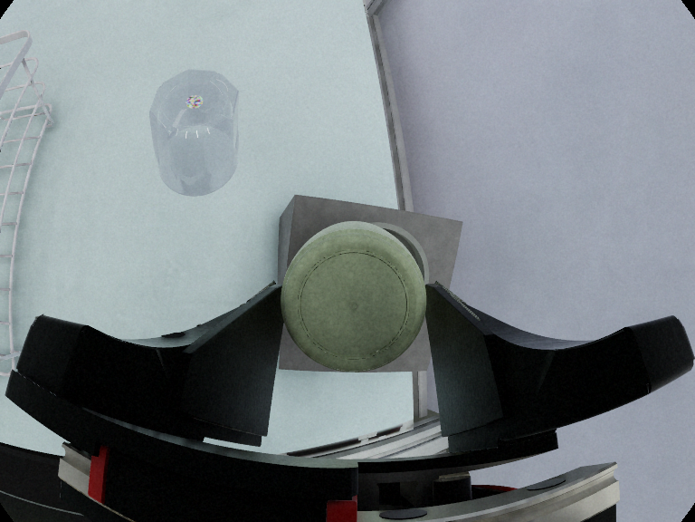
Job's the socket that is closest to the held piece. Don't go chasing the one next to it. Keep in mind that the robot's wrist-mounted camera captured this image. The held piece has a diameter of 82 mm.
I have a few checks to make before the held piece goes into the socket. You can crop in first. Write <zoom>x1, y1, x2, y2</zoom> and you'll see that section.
<zoom>190, 140, 470, 420</zoom>
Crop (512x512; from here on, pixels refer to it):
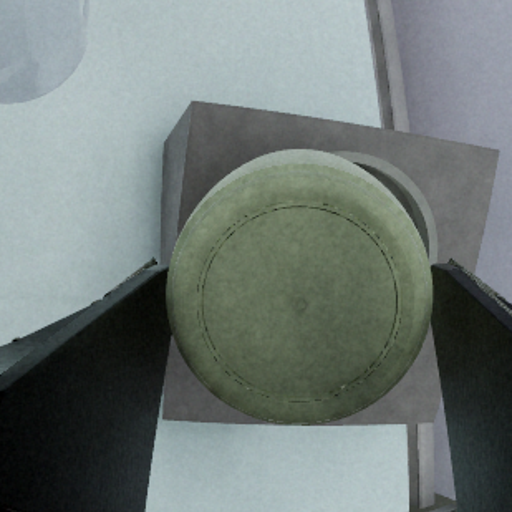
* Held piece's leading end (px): (299, 256)
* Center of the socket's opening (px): (338, 261)
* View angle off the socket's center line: 24 degrees
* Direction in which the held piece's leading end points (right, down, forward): [0.02, -0.04, 1.00]
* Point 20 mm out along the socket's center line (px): (353, 276)
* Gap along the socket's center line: 11.9 mm
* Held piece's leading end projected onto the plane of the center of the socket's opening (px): (293, 248)
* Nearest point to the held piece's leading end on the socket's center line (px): (346, 270)
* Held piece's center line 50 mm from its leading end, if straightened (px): (334, 305)
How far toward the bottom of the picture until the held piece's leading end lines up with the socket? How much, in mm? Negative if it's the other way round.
6.8
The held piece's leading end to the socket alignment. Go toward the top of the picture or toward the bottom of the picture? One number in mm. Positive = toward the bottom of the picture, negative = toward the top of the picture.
6.8
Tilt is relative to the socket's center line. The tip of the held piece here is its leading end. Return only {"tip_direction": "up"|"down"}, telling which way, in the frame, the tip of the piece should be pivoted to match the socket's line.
{"tip_direction": "up"}
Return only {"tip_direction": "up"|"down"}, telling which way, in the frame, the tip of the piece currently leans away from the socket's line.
{"tip_direction": "down"}
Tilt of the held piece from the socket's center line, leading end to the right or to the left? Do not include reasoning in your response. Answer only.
Right
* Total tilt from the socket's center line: 16 degrees
